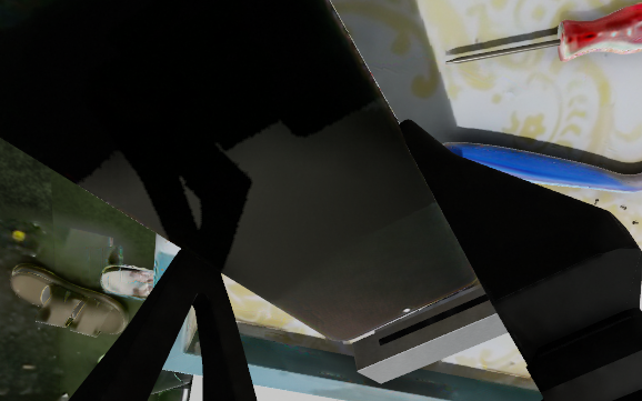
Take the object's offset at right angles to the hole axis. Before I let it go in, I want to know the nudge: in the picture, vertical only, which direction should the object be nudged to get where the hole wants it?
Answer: Up

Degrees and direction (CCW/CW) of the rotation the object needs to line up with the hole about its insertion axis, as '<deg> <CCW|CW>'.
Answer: 2 CW

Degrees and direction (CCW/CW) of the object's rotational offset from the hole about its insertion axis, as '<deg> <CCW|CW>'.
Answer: 2 CCW

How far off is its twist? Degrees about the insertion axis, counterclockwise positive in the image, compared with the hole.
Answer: +2

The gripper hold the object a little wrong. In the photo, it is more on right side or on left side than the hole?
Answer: Left side
